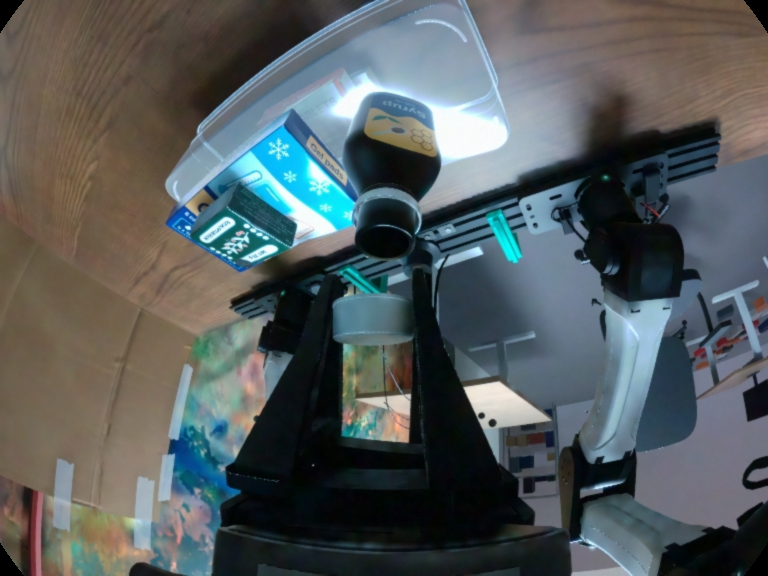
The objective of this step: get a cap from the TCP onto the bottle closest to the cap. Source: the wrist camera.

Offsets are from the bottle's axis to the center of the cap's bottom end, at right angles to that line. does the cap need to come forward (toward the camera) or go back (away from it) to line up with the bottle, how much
forward, 7 mm
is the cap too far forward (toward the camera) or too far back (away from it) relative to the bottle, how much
too far back, 7 mm
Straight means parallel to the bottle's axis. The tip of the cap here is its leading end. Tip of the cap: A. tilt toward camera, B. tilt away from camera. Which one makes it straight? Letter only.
B
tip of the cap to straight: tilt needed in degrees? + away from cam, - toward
+13°
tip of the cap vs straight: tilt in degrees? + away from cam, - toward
-13°
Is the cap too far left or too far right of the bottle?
left
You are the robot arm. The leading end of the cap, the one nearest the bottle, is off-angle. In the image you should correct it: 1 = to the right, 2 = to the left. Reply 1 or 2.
1
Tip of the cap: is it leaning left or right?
Left.
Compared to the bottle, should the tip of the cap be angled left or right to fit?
Right.
